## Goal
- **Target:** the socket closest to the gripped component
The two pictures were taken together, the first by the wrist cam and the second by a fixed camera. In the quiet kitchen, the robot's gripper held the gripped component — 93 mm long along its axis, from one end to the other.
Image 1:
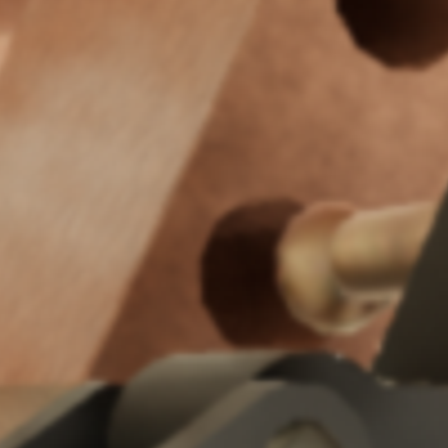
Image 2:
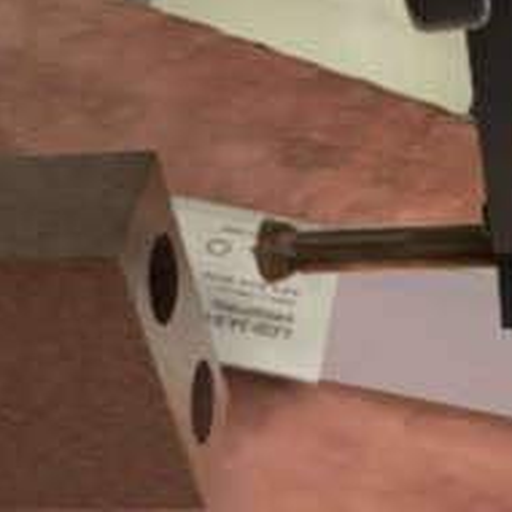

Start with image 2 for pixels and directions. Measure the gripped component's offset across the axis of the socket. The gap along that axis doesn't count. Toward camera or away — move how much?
1 mm toward the camera.
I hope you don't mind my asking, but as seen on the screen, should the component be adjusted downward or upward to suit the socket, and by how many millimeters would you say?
Downward, 3 mm
